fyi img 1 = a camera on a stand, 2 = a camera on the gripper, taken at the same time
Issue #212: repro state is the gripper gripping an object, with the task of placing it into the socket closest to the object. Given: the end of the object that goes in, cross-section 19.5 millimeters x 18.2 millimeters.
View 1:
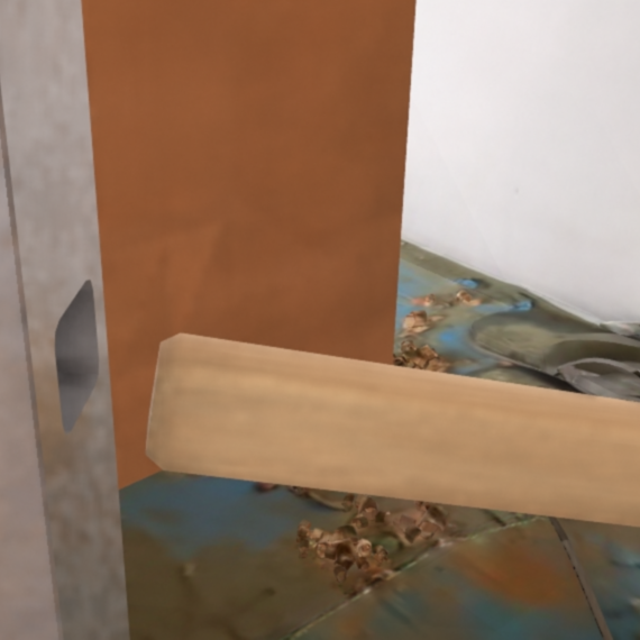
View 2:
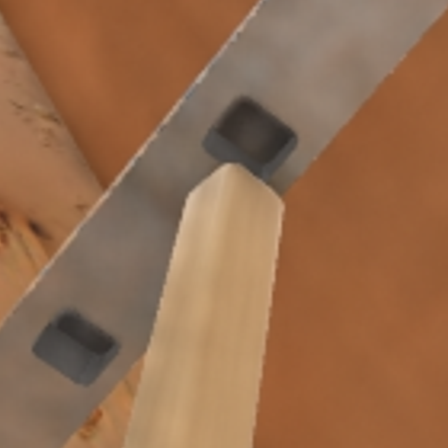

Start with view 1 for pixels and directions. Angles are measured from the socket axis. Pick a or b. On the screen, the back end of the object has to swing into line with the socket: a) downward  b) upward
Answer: b

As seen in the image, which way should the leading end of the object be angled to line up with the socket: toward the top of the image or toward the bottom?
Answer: bottom

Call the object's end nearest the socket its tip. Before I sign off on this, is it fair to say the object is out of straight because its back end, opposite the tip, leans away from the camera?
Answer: Yes

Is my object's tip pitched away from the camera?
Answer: No.

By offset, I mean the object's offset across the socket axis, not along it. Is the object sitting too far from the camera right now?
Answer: Yes

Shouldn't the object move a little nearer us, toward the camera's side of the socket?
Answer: Yes

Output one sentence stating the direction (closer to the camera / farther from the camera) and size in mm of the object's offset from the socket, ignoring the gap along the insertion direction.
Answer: The object is 9 mm farther from the camera.

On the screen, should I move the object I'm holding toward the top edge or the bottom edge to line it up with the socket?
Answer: top

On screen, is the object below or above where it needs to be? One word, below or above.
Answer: below
